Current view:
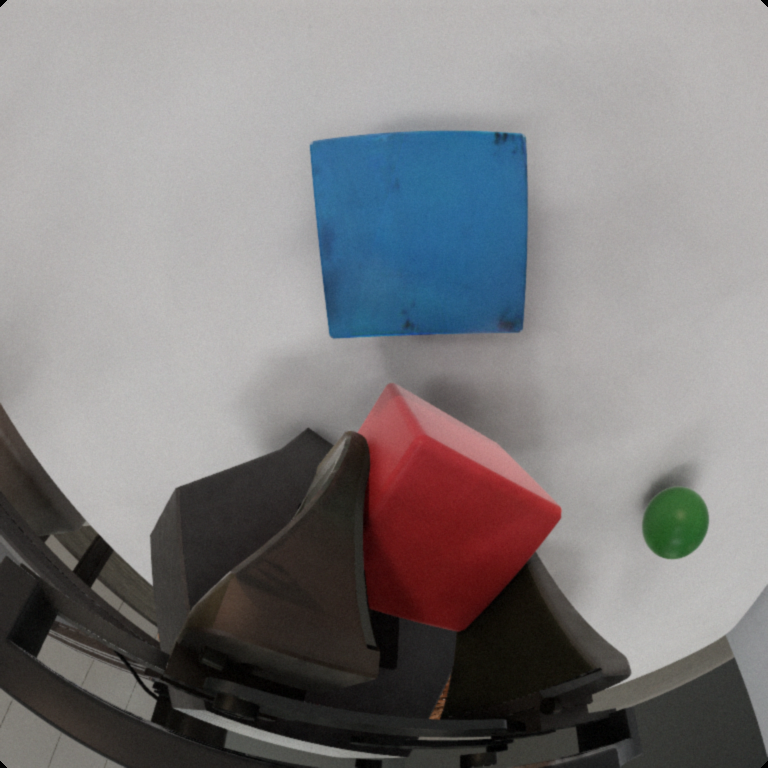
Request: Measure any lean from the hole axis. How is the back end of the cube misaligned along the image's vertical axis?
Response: Tilted up
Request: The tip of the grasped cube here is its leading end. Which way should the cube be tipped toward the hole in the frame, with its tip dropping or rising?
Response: rising
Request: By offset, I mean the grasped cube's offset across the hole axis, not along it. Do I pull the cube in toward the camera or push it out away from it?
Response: Pull it in toward the camera, 2.3 mm.
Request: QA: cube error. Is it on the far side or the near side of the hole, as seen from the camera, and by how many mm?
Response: Far side, 2.3 mm
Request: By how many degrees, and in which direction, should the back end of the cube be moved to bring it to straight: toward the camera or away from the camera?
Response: 8°, toward the camera
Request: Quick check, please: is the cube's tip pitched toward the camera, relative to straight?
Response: Yes
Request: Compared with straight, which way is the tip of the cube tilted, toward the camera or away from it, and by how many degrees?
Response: Toward the camera, 8°
